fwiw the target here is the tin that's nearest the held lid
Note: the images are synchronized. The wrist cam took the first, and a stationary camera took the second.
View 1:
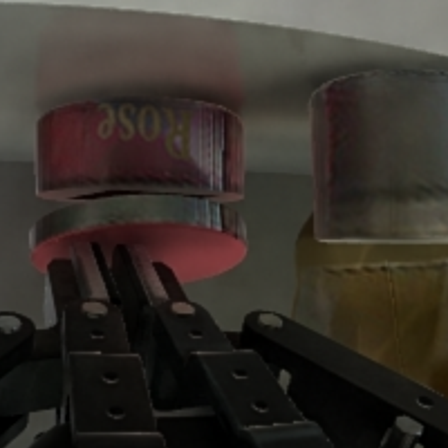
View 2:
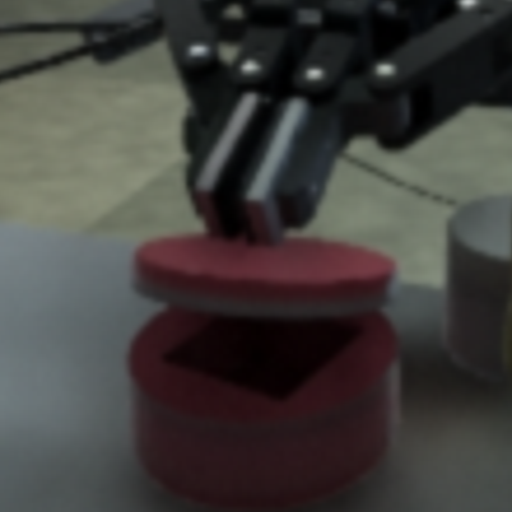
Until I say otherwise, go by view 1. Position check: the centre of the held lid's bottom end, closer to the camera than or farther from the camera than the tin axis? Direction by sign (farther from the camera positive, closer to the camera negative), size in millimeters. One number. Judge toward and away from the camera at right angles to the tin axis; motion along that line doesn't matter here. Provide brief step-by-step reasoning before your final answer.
View 1: leading end at (138,235), tin at (139,197)
View 2: leading end at (266,287), tin at (265,343)
Let g be the gap along the axis, d the offset away from view 1's camera, and s the offset to the right in view 1
s ≈ -0.4 mm
In view 1 it looks 11.5 mm out along the axis: 1.0 g + 0.08 d = 11.5
In view 2 it looks 13.7 mm out along the axis: 0.86 g - 0.51 d - 0.09 s = 13.7
Solving: g = 12.0 mm, d = -6.5 mm
Answer: -6.5
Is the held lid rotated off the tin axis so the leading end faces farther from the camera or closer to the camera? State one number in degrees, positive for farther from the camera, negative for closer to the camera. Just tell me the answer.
17
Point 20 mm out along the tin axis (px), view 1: (139,261)
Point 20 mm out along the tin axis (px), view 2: (263,270)
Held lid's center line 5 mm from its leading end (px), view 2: (267,267)
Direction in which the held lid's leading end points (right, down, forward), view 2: [-0.08, 1.00, 0.02]
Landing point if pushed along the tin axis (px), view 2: (267,329)
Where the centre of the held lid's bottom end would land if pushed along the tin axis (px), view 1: (138,195)
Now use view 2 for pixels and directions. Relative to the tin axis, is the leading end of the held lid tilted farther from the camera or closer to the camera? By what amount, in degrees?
Closer, 17°
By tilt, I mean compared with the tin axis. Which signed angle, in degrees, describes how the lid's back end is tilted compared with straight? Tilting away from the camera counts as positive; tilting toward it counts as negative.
+17°
